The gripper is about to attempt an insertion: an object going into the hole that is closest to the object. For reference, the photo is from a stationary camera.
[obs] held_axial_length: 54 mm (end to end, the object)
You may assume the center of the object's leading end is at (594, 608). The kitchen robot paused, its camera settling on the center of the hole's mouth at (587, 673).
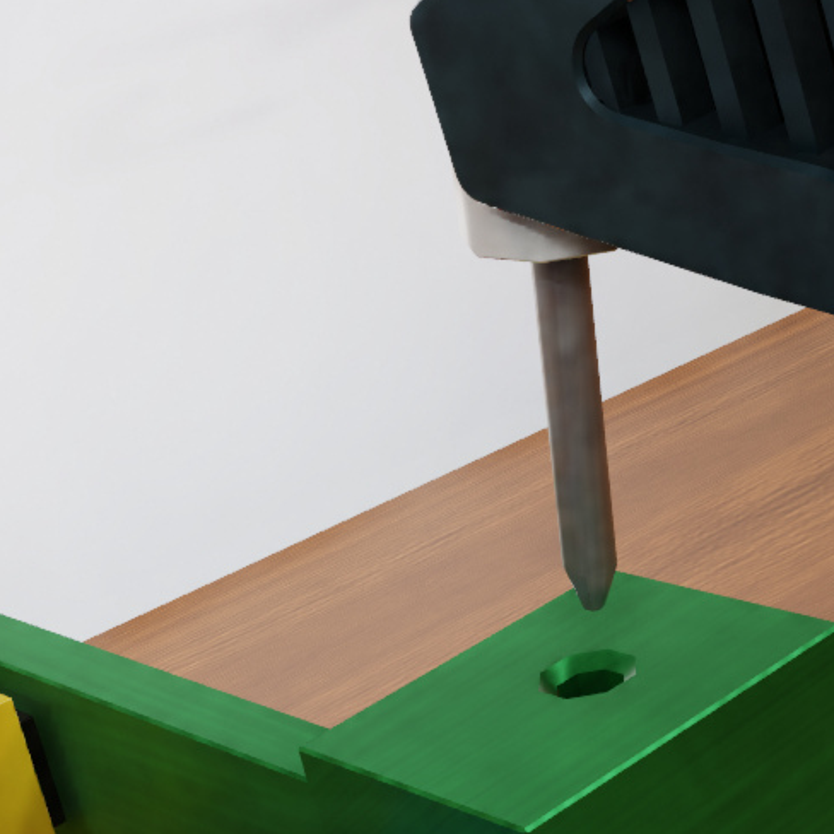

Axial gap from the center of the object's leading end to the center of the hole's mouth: 0.45 cm
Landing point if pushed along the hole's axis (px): (604, 657)
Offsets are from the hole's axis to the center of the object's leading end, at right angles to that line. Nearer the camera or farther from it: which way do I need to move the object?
Nearer the camera.
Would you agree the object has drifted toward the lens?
No
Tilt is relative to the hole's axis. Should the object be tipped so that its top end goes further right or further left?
left
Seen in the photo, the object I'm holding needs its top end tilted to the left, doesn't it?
Yes
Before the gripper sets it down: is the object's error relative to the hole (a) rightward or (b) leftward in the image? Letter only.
a
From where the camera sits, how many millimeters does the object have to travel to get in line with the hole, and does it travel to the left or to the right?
1.7 mm, to the left
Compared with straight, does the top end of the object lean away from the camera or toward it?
toward
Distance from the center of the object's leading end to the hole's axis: 0.29 cm
